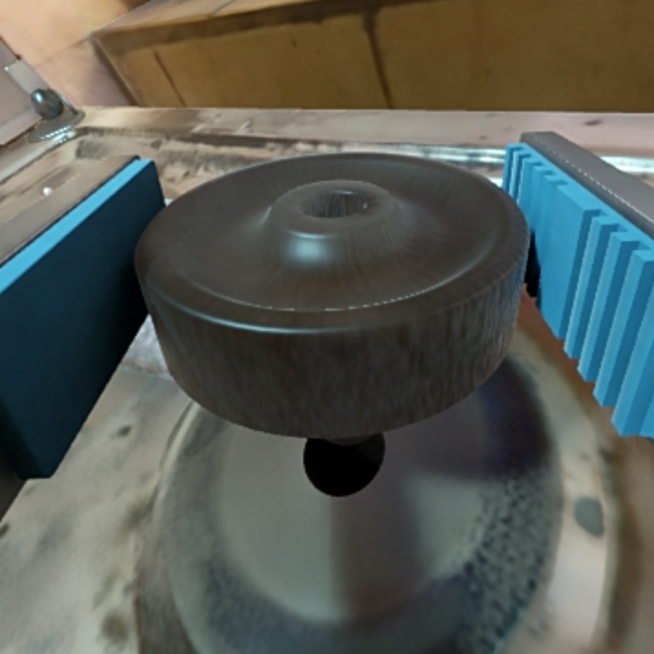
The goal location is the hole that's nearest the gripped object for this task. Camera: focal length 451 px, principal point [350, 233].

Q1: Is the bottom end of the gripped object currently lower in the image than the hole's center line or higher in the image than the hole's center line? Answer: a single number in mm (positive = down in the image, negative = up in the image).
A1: 0
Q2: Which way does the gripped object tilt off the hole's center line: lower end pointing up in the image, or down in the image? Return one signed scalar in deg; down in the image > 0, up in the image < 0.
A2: 13
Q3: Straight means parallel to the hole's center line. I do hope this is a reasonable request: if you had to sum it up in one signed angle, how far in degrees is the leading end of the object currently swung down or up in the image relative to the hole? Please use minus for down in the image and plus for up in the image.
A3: -13°
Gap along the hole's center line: 14 mm
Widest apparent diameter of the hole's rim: 91 px
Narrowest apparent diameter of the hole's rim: 78 px
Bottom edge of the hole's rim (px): [342, 496]
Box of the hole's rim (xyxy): [303, 408, 385, 497]
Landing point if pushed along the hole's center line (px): [364, 445]
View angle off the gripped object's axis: 39°
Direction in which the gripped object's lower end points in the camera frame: [0.05, 0.88, 0.47]
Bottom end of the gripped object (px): [347, 419]
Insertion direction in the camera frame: [0.28, 0.72, 0.64]
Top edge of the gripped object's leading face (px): [348, 393]
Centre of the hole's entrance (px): [343, 449]
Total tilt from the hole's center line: 19°
